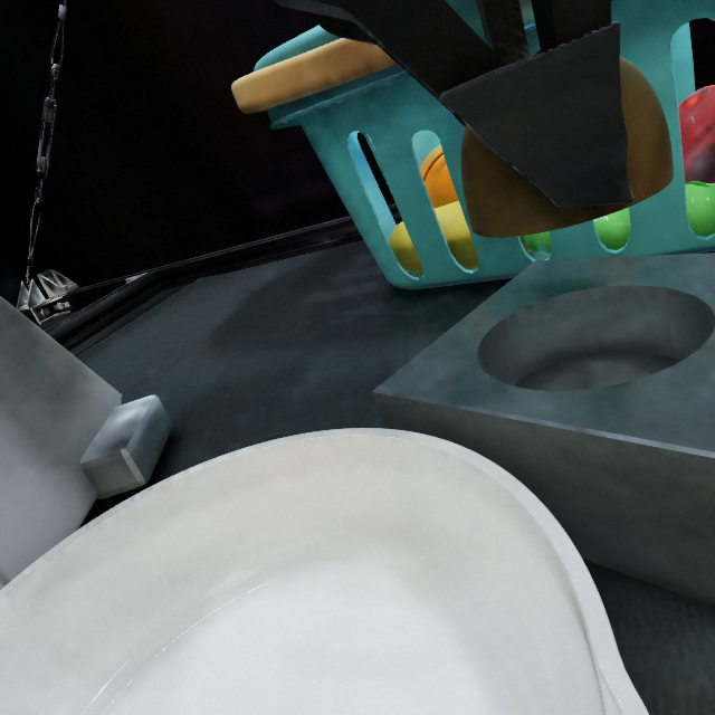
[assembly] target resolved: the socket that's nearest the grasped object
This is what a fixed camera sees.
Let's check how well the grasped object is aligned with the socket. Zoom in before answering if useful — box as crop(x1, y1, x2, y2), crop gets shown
crop(355, 140, 715, 500)
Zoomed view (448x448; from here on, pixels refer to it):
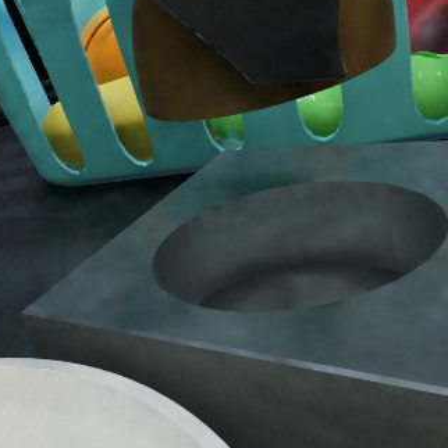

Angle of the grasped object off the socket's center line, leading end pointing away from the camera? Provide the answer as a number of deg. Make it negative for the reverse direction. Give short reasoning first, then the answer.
Leading end at [263, 80]
10 mm back along its center line: [254, 29]
If it were straight, that would be at [254, 29]
The difference has a component of 0.1 px away from the camera
At about 0.99 px/mm, that's 0.1 / 0.99 = 0.1 mm
Its top leans asin(0.1 / 10) = 1° that way, so its leading end points toward the camera
Answer: -1

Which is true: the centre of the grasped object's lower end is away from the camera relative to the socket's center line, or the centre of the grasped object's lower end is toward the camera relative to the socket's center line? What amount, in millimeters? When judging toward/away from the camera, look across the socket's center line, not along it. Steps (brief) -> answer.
Leading end at [263, 80], socket at [287, 238]
Gap along the axis ≈ 26.5 mm
Pushed straight in, it lands at [284, 203]
Its miss has a component of 35.2 px away from the camera
Scale that way ≈ 2.1 px/mm
Offset = 35.2 / 2.1 = 16.8 mm
Answer: 16.8 mm away

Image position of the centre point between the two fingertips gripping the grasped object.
[277, 63]

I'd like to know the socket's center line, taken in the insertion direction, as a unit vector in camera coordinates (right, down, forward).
[0.31, 0.87, 0.39]

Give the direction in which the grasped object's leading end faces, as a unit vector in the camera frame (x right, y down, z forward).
[0.32, 0.87, 0.38]
